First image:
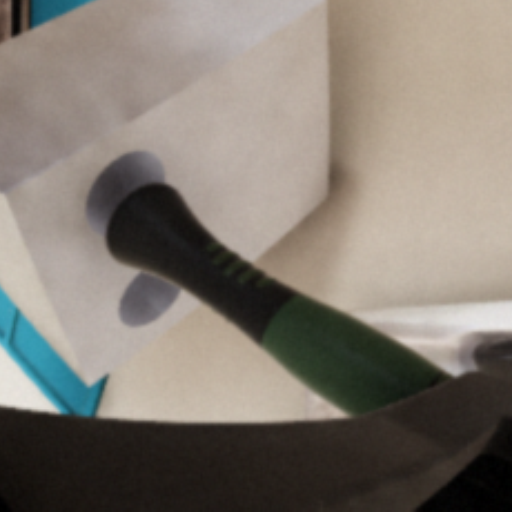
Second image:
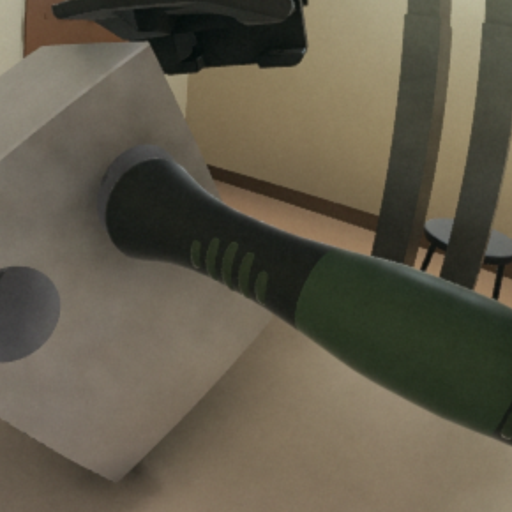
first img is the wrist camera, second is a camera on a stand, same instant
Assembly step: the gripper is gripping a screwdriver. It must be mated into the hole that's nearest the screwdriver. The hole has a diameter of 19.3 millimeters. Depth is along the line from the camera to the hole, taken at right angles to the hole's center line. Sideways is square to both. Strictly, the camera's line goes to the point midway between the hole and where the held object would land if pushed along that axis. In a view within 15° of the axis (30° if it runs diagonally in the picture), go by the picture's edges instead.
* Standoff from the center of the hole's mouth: 4.4 mm
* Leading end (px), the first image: [137, 218]
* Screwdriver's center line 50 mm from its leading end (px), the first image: [350, 364]
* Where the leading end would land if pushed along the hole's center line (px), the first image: [123, 207]
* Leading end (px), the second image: [142, 205]
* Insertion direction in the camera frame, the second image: [-0.60, -0.26, 0.75]
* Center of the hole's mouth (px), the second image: [141, 195]
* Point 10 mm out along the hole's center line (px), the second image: [175, 210]
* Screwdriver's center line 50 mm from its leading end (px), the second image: [415, 334]
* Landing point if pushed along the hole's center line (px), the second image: [128, 198]
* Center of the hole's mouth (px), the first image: [126, 194]
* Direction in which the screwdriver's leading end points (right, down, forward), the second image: [-0.61, -0.26, 0.75]

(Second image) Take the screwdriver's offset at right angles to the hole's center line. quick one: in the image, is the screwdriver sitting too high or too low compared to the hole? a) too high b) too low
b
